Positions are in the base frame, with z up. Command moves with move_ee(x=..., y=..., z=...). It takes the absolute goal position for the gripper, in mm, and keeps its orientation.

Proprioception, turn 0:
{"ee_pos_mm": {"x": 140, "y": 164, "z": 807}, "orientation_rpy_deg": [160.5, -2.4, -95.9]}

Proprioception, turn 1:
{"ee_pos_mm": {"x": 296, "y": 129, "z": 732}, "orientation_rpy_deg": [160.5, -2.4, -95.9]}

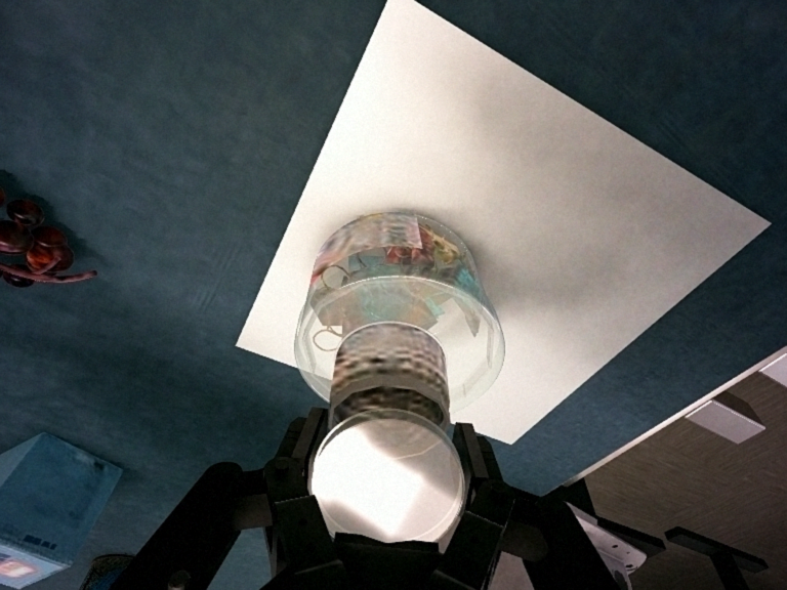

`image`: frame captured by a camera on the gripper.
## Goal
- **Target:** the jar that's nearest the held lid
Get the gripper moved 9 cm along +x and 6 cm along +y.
move_ee(x=386, y=189, z=732)
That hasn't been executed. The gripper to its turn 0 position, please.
move_ee(x=140, y=164, z=807)
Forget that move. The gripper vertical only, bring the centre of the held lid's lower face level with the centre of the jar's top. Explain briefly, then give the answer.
Now at {"x": 296, "y": 129, "z": 732}
Move by {"x": 0, "y": 0, "z": -23}
x: 296 + 0 = 296
y: 129 + 0 = 129
z: 732 - 23 = 709
=> move_ee(x=296, y=129, z=709)
